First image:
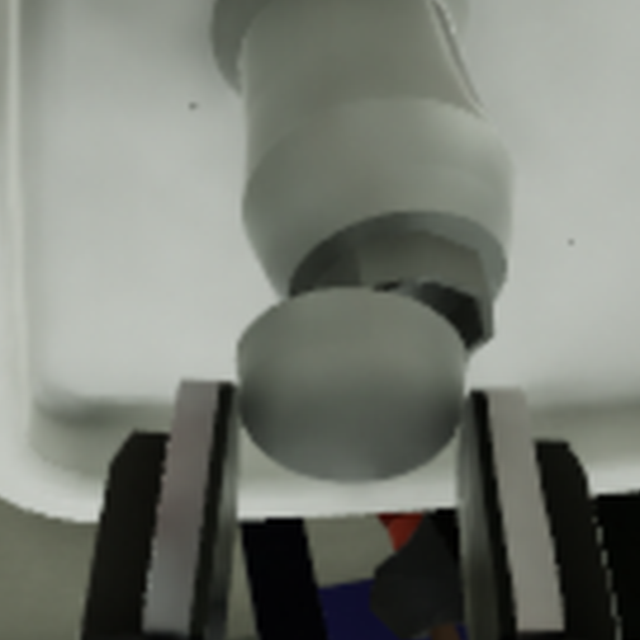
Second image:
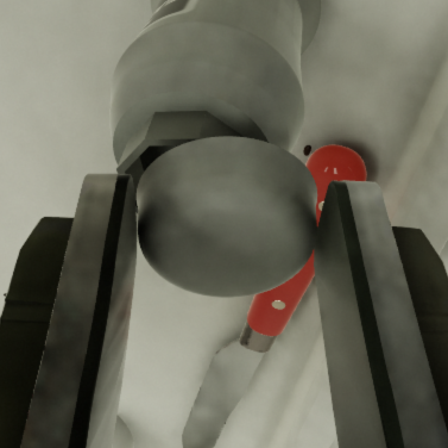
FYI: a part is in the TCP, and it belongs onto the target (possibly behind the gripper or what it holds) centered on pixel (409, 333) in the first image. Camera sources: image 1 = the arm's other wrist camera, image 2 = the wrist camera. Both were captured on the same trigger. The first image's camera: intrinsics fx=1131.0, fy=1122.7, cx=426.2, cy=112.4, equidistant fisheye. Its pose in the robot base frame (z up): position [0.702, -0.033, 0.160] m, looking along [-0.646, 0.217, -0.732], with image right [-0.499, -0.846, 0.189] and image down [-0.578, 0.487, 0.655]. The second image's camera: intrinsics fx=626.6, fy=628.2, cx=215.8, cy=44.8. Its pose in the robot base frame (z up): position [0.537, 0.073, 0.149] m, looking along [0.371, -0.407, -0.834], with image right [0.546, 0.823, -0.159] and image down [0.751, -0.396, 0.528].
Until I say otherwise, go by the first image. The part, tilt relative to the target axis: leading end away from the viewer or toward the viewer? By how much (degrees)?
away, 6 degrees

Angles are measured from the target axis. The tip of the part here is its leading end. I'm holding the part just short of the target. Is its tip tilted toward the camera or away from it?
Away from the camera.

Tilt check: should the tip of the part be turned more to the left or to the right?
left

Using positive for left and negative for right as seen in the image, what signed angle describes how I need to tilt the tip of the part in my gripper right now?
8°
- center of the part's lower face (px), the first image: (351, 367)
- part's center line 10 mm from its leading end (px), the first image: (350, 429)
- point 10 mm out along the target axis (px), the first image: (424, 395)
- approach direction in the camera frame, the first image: [-0.19, -0.65, 0.73]
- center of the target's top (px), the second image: (182, 189)
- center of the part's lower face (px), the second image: (226, 200)
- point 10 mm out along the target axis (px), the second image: (170, 234)
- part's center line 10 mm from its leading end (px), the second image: (227, 253)
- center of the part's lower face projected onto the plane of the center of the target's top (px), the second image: (229, 187)
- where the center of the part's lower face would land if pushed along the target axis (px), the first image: (347, 348)
